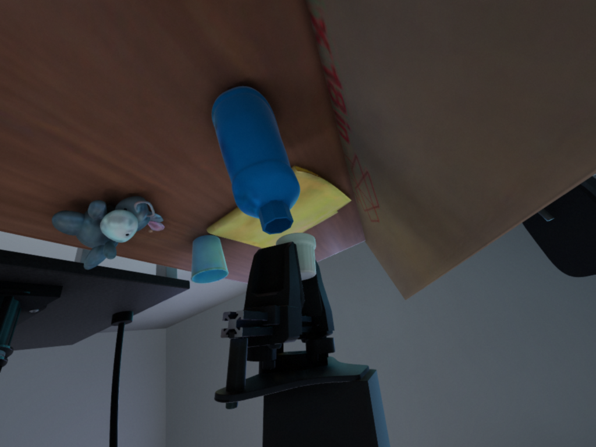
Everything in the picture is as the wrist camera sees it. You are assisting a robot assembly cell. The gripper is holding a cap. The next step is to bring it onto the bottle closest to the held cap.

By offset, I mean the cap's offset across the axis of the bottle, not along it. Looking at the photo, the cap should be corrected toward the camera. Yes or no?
Yes
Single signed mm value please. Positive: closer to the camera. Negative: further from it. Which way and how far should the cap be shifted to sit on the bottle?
8.7
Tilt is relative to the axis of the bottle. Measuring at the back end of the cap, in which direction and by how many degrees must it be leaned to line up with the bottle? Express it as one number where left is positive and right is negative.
-11°
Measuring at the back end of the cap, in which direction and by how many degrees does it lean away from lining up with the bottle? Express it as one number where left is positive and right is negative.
+11°
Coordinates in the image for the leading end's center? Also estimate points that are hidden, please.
(295,241)
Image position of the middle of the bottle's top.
(278,226)
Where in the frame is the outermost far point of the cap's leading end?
(297,248)
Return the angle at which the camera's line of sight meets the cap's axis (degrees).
66
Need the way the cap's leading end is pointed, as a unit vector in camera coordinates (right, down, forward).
[-0.11, -0.87, 0.49]
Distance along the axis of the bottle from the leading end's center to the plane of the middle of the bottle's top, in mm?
9.9 mm
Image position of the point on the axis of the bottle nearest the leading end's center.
(282,239)
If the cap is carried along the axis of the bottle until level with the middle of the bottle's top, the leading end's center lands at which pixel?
(291,228)
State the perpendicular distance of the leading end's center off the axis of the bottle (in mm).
11.6
